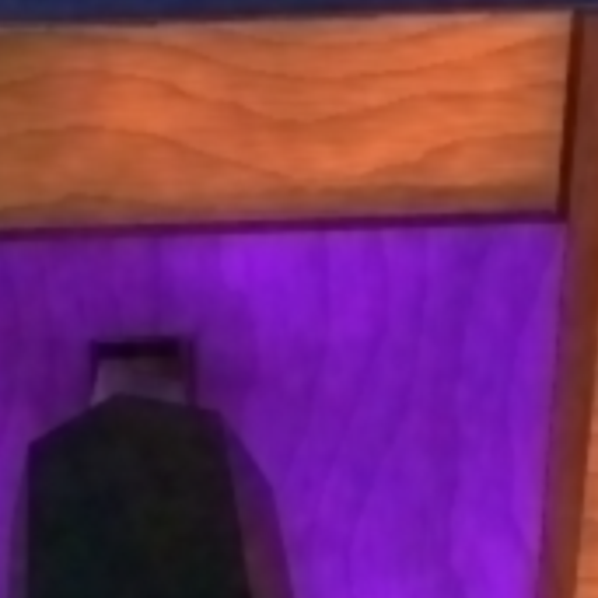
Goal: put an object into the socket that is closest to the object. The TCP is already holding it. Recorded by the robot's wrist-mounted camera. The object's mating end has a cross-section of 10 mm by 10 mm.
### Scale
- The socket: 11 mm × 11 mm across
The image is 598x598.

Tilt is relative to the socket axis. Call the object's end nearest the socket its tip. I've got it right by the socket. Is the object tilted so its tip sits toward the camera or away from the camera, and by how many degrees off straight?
Tip toward the camera, 11°
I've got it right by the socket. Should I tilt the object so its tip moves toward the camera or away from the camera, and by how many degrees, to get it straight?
Tip away from the camera, 11°
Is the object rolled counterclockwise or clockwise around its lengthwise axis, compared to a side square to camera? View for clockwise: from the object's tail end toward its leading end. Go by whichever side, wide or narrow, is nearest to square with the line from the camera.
clockwise
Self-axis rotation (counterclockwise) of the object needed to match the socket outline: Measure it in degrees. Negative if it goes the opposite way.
14
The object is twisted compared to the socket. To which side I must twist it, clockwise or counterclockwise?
Counterclockwise
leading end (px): x=131, y=395
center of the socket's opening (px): x=145, y=389
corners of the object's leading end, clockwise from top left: x=104, y=358, x=173, y=371, x=156, y=431, x=89, y=419
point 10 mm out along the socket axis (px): x=148, y=416
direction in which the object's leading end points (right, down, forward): [-0.04, -0.60, 0.80]
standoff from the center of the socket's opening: 1.6 mm
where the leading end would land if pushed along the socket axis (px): x=130, y=391
